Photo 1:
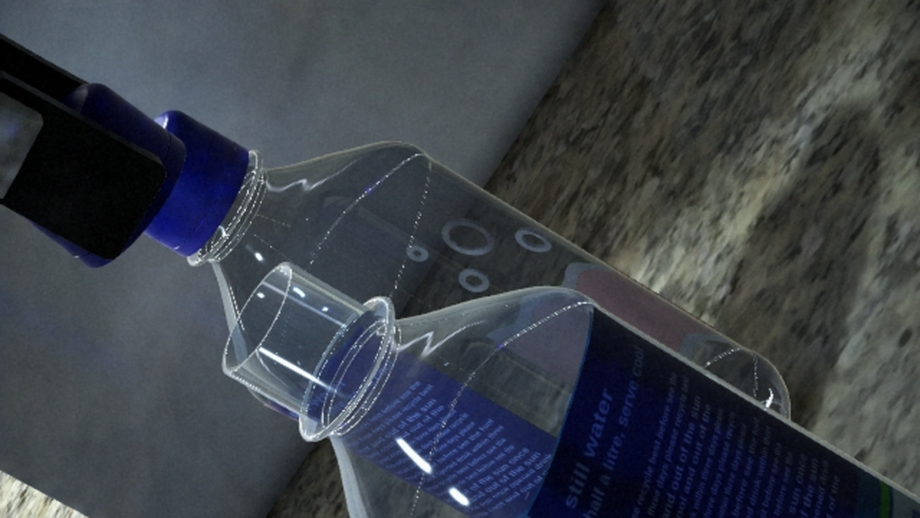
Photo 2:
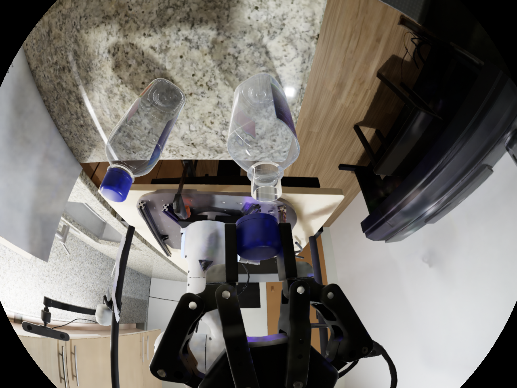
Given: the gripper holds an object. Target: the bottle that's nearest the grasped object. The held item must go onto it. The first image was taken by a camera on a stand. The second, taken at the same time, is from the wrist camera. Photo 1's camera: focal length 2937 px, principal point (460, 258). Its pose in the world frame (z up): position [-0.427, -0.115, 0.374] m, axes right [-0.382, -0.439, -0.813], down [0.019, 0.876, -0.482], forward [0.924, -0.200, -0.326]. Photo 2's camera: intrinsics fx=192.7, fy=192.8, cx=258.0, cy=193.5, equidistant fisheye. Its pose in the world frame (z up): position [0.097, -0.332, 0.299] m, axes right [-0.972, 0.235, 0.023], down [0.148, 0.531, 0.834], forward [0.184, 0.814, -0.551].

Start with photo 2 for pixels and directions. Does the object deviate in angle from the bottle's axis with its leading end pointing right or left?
Left

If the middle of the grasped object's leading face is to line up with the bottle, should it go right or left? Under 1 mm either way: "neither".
Right

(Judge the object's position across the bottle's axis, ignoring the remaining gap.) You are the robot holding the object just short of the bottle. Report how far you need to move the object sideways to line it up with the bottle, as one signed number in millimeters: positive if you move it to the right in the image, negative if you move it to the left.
+8.3 mm

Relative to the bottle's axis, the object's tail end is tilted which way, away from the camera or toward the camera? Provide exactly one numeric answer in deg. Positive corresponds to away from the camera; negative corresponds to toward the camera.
-7

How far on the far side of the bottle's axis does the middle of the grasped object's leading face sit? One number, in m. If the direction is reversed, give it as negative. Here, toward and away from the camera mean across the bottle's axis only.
-0.0071

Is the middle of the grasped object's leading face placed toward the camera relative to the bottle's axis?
Yes

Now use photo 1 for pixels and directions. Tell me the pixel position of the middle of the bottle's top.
(257, 318)

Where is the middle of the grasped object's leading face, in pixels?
(136, 204)

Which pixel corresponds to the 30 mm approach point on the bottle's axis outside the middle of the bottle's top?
(127, 243)

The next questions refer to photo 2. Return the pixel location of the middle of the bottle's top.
(266, 193)

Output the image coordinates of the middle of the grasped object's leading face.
(256, 224)

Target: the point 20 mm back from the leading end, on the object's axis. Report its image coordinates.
(259, 251)

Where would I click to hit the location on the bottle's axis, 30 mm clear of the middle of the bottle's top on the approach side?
(268, 227)

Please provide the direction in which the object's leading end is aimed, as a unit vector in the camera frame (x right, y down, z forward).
[-0.08, -0.76, 0.64]

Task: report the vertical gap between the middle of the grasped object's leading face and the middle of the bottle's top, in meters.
0.0305 m

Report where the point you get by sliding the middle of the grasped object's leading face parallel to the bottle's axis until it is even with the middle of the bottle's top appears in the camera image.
(256, 189)

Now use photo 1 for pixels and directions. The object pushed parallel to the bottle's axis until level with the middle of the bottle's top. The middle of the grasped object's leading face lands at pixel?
(266, 279)

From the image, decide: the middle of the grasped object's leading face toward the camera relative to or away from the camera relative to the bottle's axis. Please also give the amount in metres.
Away, 0.0080 m

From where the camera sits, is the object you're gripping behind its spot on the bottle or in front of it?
Behind
